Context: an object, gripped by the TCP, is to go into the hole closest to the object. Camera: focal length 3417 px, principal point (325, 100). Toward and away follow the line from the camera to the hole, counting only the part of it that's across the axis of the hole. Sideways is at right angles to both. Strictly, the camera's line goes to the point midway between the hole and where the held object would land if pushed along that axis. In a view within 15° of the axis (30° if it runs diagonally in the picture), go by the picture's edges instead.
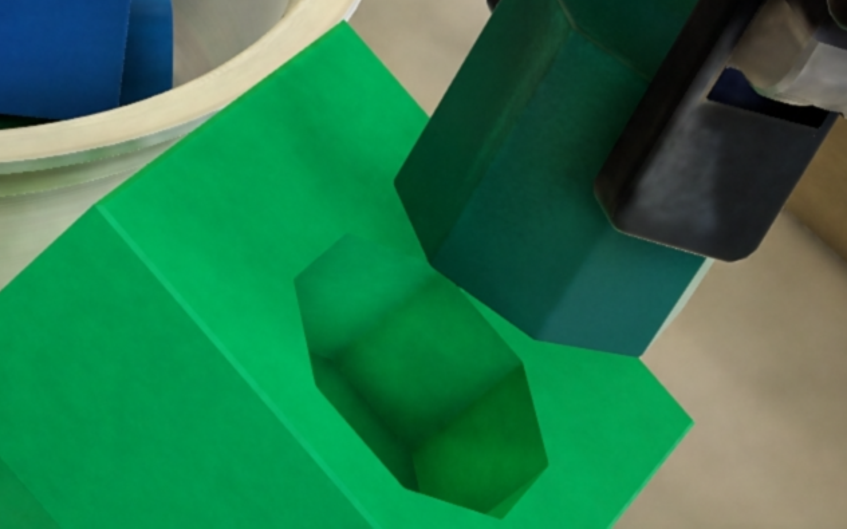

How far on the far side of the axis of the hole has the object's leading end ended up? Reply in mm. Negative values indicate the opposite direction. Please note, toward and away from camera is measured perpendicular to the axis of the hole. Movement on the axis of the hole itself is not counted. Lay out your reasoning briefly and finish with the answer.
Leading end at (536, 248), hole at (423, 373)
Gap along the axis ≈ 18.9 mm
Pushed straight in, it lands at (441, 327)
Its miss has a component of 43.7 px further from the camera
Scale that way ≈ 4.15 px/mm
Offset = 43.7 / 4.15 = 10.5 mm
So: 10.5
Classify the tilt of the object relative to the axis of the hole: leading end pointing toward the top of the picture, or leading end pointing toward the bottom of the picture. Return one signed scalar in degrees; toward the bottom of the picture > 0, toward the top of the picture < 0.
16
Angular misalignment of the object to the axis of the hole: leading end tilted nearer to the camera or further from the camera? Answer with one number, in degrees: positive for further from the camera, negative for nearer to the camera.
1
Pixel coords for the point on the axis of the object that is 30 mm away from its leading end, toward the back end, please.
(647, 72)
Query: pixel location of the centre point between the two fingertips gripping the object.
(597, 140)
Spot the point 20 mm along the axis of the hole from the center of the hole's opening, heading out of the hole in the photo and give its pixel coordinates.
(525, 289)
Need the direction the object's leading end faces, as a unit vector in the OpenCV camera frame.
[-0.43, 0.76, 0.49]
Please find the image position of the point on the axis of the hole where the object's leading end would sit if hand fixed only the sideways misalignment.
(519, 294)
